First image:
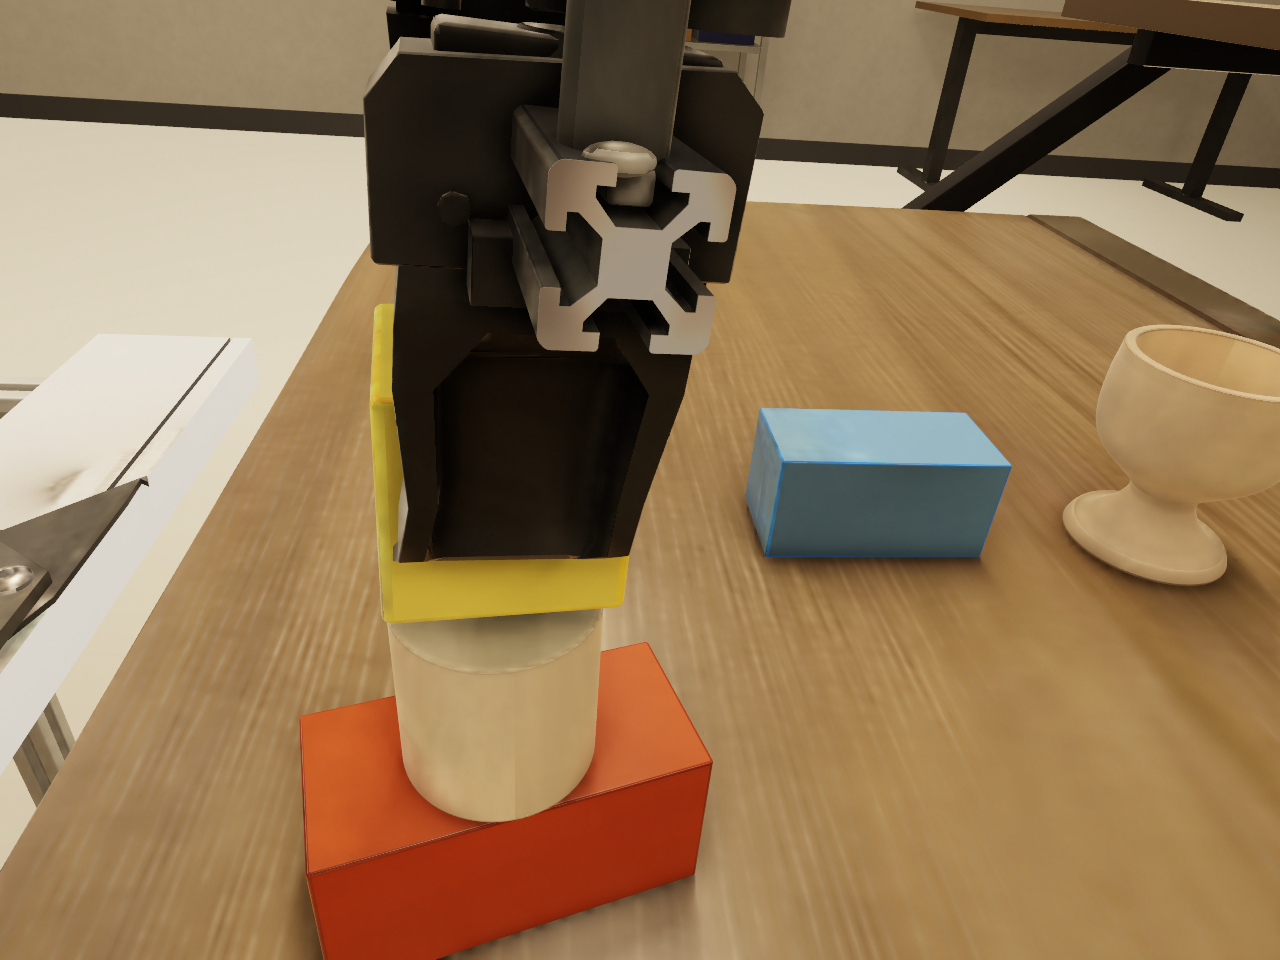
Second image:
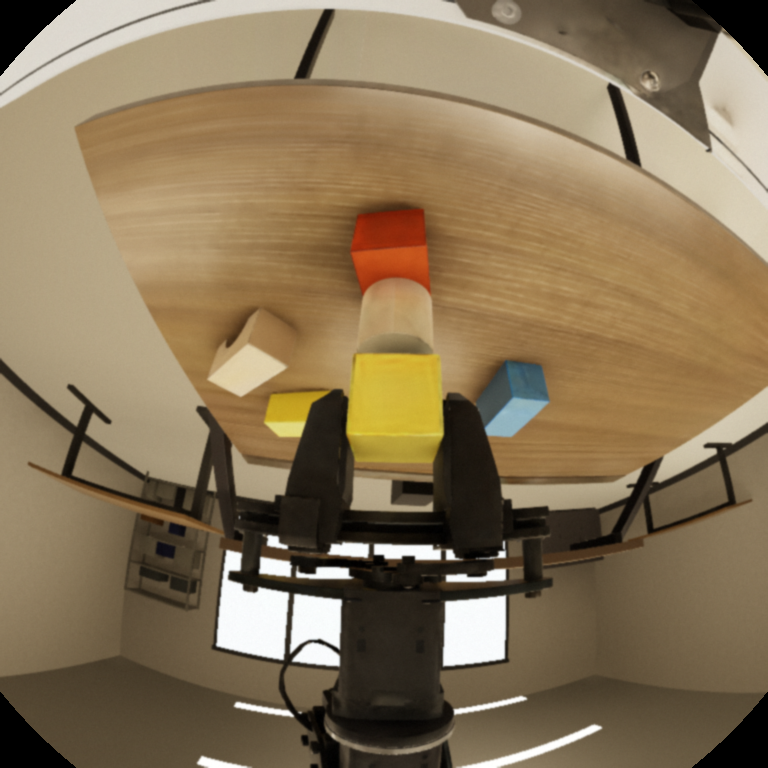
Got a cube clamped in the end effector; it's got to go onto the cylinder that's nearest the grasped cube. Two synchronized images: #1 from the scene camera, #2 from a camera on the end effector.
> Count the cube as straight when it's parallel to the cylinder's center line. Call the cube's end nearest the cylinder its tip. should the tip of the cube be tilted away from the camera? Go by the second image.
yes
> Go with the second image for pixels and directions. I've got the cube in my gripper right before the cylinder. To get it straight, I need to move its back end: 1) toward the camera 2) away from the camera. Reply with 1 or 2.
1
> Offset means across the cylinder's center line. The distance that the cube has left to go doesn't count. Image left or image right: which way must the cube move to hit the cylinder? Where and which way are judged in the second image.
Image left
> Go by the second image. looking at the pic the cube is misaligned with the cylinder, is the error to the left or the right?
to the right
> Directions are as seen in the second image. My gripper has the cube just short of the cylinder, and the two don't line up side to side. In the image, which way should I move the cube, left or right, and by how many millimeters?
Left, 0.7 mm
